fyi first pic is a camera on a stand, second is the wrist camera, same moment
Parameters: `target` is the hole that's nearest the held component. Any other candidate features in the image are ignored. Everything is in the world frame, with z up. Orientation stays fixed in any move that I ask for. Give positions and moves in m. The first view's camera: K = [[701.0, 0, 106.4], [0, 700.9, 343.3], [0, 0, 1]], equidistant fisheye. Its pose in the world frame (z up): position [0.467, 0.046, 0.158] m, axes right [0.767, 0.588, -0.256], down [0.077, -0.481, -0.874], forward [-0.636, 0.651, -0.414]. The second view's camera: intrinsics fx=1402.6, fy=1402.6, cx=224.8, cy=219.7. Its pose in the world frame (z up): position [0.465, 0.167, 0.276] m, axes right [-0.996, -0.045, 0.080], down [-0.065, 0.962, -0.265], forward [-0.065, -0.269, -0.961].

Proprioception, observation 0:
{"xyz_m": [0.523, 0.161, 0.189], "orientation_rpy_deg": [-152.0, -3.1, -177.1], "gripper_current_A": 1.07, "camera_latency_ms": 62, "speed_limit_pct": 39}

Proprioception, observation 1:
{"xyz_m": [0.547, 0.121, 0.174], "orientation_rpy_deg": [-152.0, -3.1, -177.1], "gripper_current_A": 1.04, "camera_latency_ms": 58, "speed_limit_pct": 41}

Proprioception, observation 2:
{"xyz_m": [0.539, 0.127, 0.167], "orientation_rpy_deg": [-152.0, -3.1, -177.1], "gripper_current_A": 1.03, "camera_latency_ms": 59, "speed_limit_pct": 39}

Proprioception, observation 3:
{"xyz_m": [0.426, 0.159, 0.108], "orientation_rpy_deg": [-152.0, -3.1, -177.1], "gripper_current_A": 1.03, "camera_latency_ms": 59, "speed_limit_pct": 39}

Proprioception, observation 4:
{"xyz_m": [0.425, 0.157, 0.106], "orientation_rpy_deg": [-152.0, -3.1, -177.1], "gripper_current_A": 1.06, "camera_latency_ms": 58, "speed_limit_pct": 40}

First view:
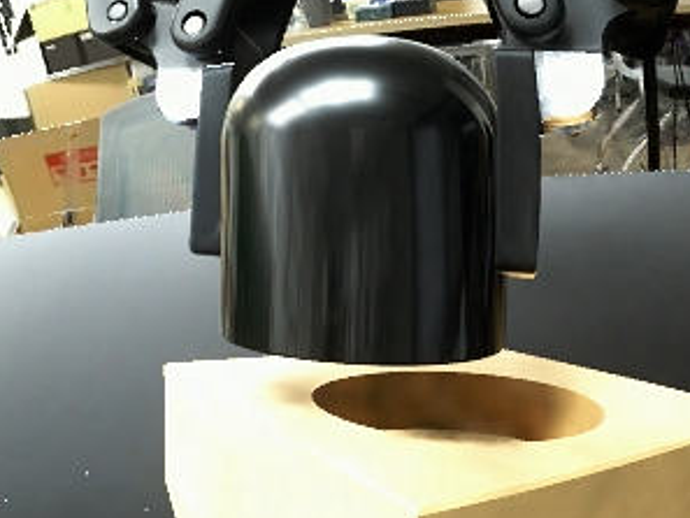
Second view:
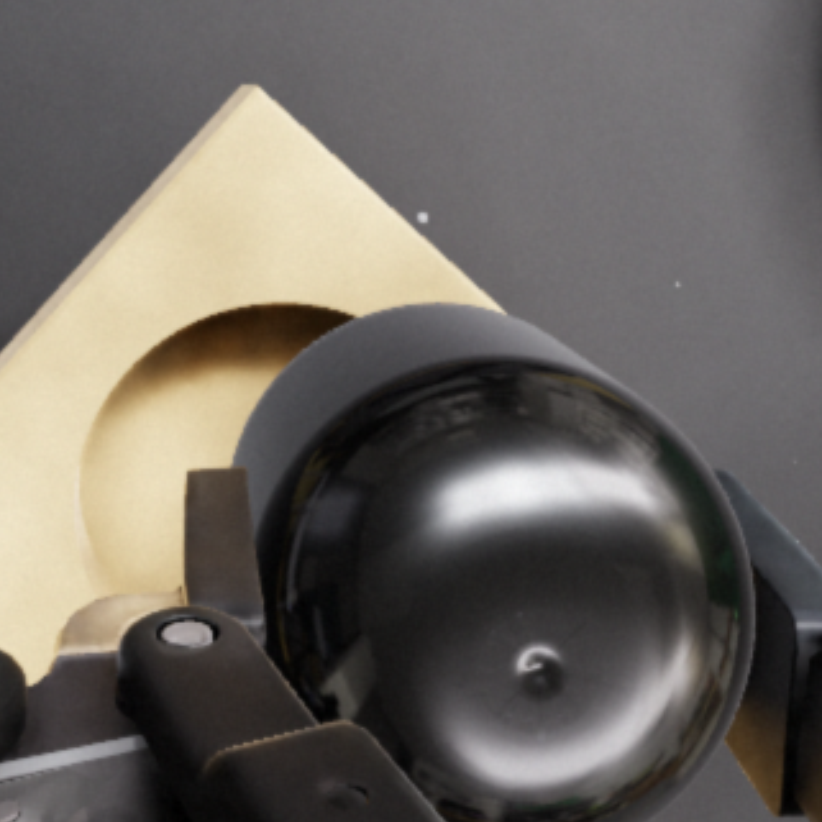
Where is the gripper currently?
[0.425, 0.157, 0.106]
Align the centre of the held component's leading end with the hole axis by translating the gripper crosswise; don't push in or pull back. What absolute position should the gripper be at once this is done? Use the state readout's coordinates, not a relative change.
[0.443, 0.161, 0.105]
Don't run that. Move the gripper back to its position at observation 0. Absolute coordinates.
[0.523, 0.161, 0.189]
